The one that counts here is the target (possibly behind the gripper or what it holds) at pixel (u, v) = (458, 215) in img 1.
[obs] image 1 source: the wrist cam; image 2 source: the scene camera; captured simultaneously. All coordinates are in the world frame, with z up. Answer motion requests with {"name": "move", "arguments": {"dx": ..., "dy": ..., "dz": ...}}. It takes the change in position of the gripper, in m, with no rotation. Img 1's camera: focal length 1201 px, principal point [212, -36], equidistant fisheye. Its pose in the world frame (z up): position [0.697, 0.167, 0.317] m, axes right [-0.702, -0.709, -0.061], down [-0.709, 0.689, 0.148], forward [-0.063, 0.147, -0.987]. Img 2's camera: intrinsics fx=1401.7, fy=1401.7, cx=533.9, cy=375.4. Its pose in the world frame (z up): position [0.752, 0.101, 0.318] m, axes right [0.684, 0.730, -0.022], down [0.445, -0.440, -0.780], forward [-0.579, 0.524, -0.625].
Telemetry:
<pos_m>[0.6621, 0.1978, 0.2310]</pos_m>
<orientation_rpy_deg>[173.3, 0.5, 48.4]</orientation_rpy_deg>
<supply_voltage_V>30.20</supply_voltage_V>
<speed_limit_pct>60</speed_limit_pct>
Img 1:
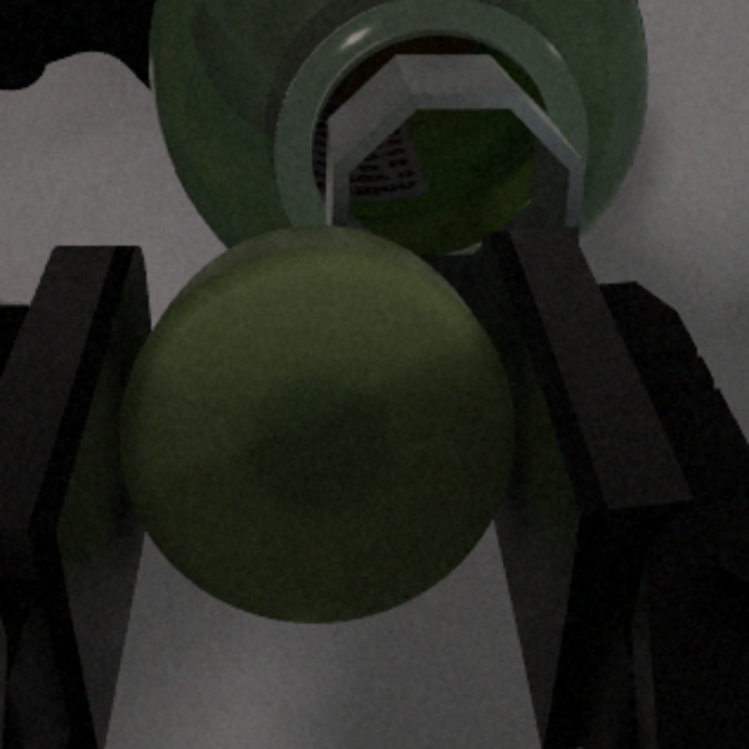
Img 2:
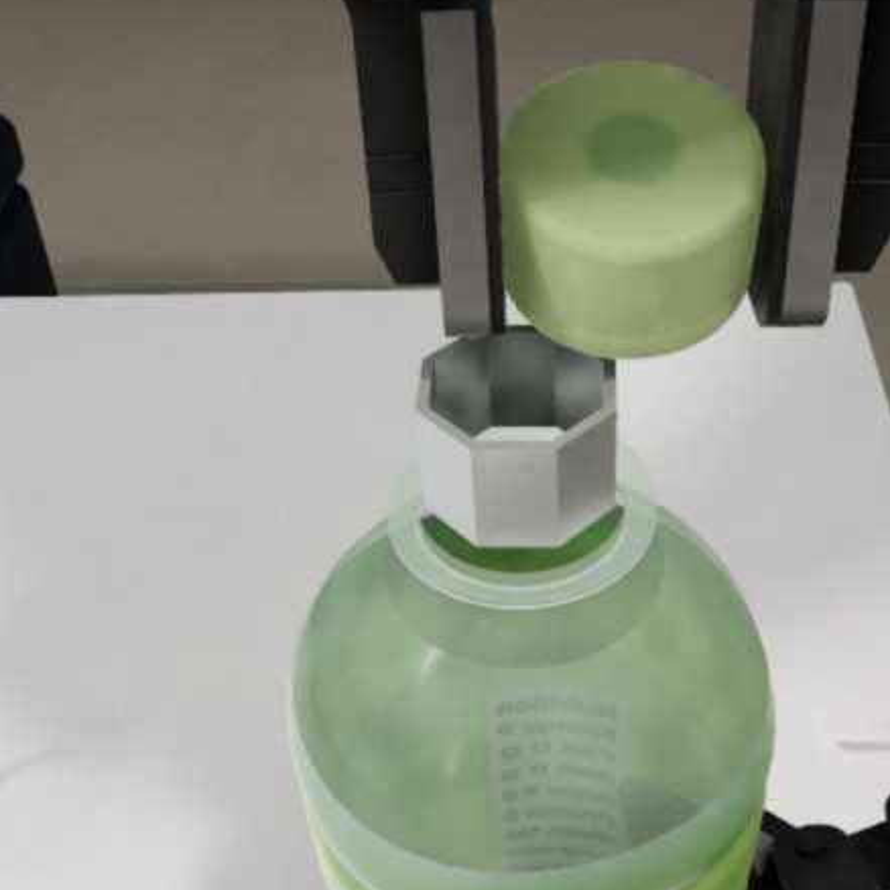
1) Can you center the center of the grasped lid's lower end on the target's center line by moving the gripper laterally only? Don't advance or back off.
{"name": "move", "arguments": {"dx": 0.0009, "dy": -0.0181, "dz": 0.0000}}
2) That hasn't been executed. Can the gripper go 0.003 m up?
{"name": "move", "arguments": {"dx": 0.0000, "dy": 0.0000, "dz": 0.0030}}
